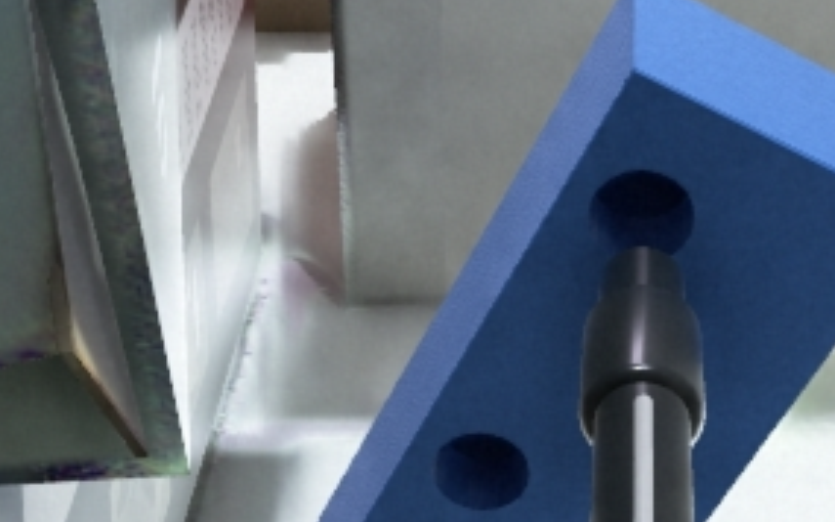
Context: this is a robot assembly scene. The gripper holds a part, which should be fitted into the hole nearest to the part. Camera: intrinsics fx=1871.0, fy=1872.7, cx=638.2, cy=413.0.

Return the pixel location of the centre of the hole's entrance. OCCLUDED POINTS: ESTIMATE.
(641, 217)
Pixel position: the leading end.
(642, 280)
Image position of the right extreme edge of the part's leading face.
(684, 280)
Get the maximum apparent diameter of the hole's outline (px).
106 px
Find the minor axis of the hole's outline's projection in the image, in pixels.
92 px
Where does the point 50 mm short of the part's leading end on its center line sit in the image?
(642, 464)
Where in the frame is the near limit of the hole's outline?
(641, 170)
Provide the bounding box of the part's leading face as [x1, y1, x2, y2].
[599, 242, 684, 316]
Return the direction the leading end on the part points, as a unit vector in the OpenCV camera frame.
[0.00, -0.56, 0.83]
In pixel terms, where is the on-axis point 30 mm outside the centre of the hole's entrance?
(641, 319)
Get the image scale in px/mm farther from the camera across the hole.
5.4
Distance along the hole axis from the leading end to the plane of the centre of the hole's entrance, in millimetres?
8.5 mm
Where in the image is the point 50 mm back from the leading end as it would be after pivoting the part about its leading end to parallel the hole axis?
(642, 472)
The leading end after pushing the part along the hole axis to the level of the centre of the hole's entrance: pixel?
(642, 252)
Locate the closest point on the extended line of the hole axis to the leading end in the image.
(641, 245)
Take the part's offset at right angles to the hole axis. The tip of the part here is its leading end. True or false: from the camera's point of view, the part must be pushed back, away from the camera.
False
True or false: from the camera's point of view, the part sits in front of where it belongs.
False
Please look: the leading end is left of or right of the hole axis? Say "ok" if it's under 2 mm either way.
ok
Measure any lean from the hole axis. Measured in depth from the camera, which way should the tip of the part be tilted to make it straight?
Toward the camera
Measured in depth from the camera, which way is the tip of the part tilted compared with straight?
Away from the camera
